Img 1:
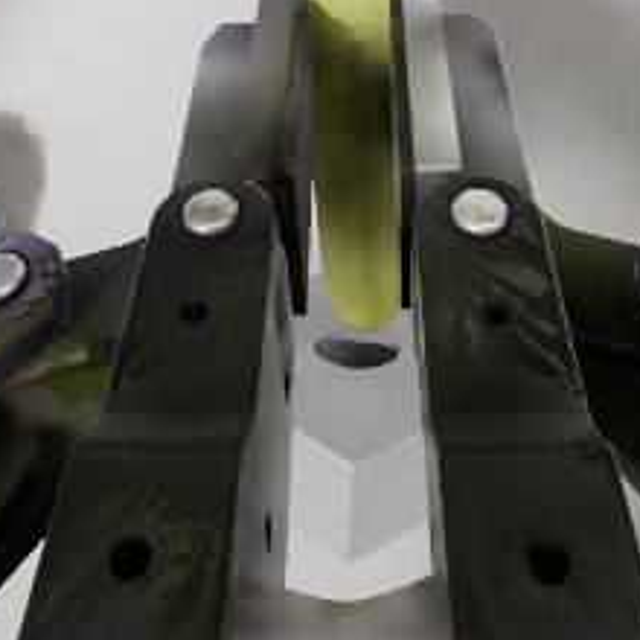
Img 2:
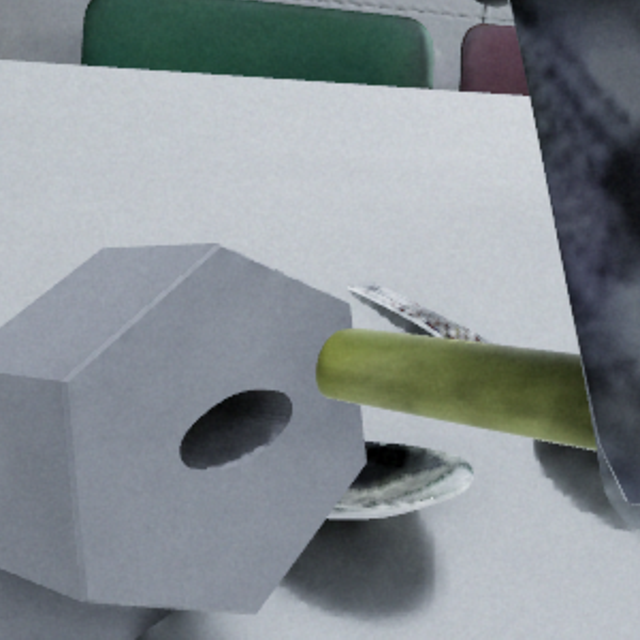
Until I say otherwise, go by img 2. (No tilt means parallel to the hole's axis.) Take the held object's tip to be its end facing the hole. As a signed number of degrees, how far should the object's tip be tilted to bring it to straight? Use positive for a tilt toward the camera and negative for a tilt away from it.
-6.1°

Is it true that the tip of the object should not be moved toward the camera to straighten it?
Yes

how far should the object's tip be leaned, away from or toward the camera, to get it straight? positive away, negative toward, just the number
+6.1°

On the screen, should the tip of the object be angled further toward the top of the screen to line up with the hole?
No

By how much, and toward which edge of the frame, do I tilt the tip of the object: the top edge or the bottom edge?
2.7° toward the bottom edge

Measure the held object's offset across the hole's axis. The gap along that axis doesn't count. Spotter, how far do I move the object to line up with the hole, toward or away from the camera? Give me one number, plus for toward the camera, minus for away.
-4.2 mm

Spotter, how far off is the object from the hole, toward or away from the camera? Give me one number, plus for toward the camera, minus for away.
+4.2 mm

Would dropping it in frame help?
Yes
